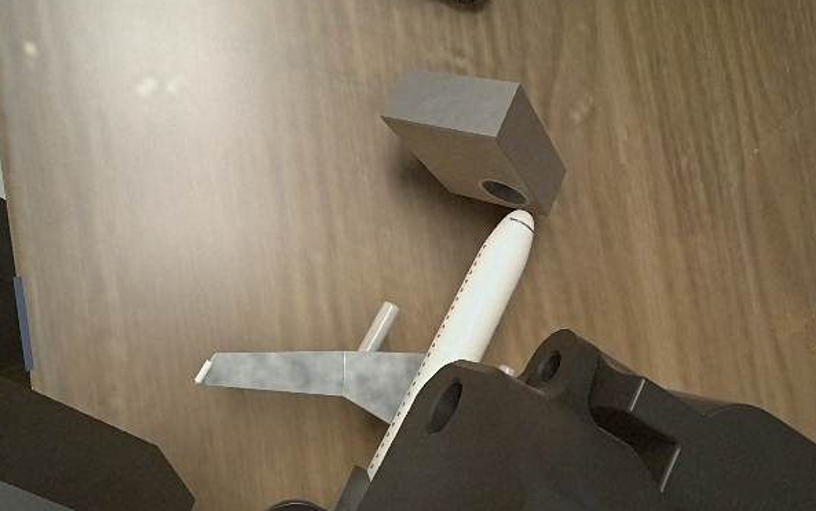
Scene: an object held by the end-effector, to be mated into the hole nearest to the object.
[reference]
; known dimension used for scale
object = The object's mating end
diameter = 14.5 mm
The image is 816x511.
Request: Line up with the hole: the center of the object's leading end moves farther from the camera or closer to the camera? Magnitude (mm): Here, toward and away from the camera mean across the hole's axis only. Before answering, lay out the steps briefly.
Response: Leading end at (525, 211), hole at (503, 192)
Gap along the axis ≈ 3.6 mm
Pushed straight in, it lands at (529, 201)
Its miss has a component of 1.7 px closer to the camera
Scale that way ≈ 0.94 px/mm
Offset = 1.7 / 0.94 = 1.8 mm
Answer: 1.8 mm farther
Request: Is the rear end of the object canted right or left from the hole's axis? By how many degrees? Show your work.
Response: Leading end at (525, 211)
50 mm back along its center line: (459, 347)
If it were straight, that would be at (466, 352)
The difference has a component of 9.0 px left
At about 3.23 px/mm, that's 9.0 / 3.23 = 2.8 mm
Its rear end leans asin(2.8 / 50) = 3° that way, so its leading end points right
Answer: 3° left
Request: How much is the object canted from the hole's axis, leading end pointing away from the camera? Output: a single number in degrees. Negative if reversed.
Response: 5
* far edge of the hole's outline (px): (501, 199)
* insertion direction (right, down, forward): [0.39, -0.90, 0.21]
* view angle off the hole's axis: 72°
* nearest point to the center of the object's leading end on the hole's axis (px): (499, 202)
